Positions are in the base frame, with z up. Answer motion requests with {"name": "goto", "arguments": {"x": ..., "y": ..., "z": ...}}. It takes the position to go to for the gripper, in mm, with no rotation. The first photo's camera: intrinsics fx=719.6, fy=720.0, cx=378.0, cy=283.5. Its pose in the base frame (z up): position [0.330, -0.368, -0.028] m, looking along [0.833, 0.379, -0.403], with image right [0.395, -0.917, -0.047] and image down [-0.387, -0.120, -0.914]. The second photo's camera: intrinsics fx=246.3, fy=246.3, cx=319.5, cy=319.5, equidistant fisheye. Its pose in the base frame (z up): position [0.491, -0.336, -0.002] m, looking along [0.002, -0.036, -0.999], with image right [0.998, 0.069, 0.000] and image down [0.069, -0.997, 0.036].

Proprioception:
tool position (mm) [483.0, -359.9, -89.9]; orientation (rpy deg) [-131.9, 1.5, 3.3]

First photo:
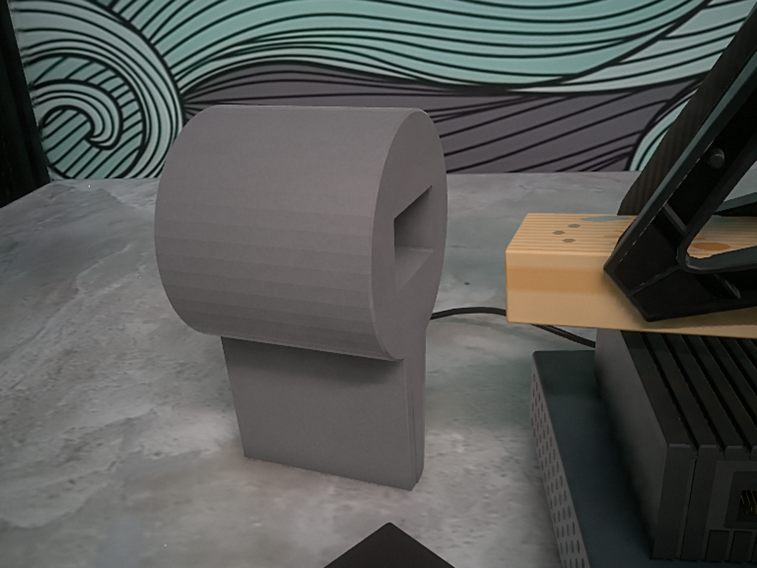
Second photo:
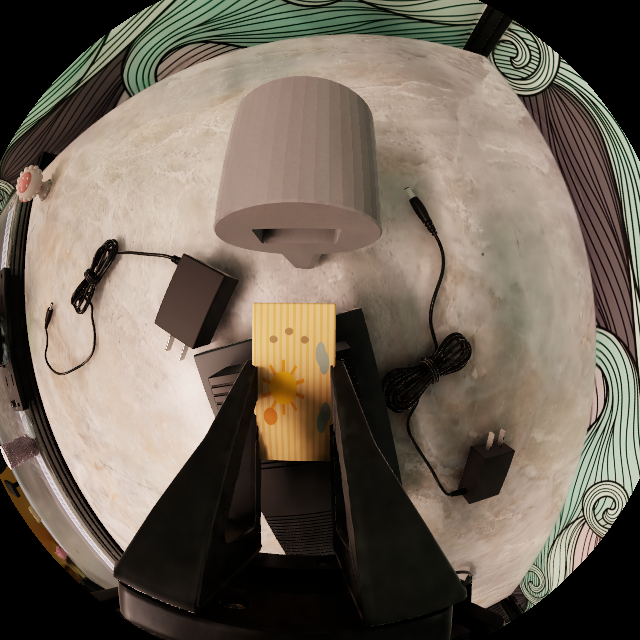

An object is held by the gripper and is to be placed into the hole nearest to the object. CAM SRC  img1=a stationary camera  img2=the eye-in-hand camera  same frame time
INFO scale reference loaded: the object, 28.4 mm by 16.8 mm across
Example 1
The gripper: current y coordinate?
-359.9 mm
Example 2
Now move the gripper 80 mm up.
{"name": "goto", "arguments": {"x": 483.0, "y": -359.9, "z": -9.9}}
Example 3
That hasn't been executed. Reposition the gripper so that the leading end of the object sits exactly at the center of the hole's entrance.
{"name": "goto", "arguments": {"x": 482.3, "y": -335.4, "z": -85.3}}
